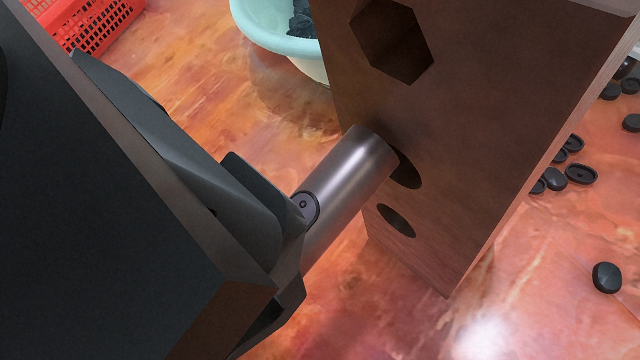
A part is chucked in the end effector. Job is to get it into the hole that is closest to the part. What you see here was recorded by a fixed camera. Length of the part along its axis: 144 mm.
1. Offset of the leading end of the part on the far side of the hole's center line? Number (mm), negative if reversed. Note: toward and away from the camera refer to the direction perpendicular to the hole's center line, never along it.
-11.9
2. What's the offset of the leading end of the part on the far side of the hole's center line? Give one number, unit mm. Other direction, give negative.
-11.9
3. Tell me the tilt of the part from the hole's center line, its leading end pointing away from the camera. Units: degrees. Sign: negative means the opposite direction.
-6
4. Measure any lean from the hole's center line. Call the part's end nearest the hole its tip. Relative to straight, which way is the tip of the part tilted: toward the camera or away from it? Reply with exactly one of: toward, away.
toward
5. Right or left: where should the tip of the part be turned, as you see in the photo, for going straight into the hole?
right
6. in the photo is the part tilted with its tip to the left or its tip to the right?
left
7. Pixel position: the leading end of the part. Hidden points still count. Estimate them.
(375, 145)
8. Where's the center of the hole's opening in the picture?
(393, 164)
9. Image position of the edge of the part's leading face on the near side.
(380, 137)
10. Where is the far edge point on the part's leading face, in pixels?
(370, 151)
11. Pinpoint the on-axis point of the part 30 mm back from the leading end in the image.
(322, 206)
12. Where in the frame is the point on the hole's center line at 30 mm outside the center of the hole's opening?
(343, 217)
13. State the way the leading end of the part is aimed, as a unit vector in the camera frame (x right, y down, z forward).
[0.65, -0.75, 0.12]
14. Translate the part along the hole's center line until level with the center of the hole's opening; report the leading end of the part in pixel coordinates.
(382, 137)
